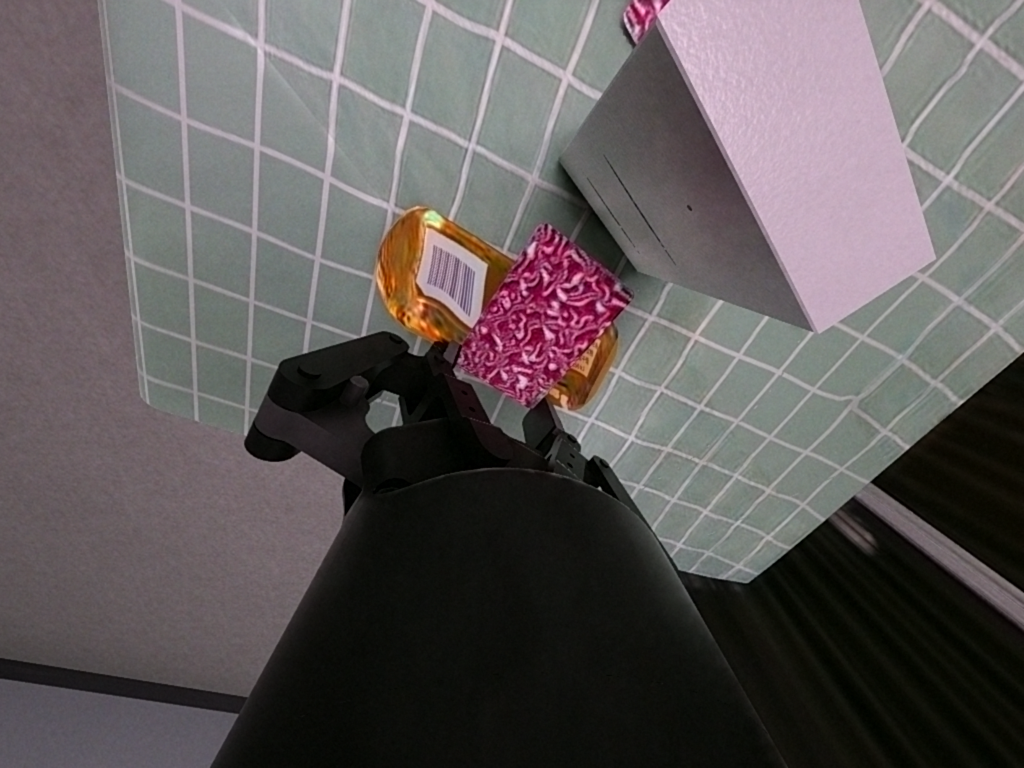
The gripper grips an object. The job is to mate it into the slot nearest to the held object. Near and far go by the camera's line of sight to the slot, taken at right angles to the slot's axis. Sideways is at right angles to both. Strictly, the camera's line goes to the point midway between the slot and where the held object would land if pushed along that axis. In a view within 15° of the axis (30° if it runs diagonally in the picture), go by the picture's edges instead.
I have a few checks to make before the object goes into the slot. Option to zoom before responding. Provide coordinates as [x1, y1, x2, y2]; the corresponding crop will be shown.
[380, 70, 750, 440]
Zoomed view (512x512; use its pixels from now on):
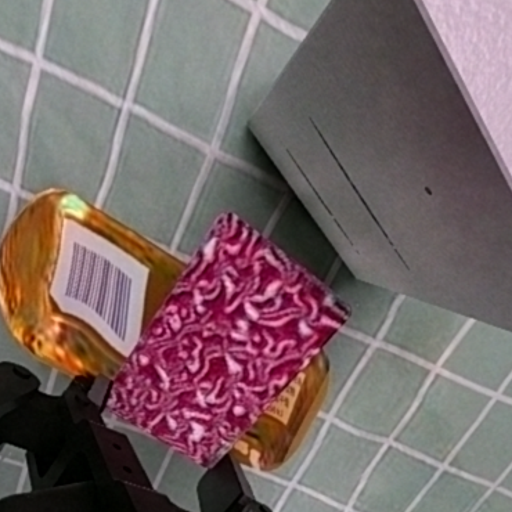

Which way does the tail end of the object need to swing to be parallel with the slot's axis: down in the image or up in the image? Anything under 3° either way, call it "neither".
Up

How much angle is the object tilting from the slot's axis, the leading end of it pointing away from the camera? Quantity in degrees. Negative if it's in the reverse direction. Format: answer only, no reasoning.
-10
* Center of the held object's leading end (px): (293,260)
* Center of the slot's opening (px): (361,198)
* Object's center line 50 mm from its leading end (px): (206,374)
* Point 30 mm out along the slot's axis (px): (283,268)

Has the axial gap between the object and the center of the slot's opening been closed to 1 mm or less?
No
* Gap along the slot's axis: 25.7 mm
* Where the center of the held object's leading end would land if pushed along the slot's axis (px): (360,200)
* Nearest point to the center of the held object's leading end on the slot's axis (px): (293,259)
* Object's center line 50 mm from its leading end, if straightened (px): (182,360)
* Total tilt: 15°
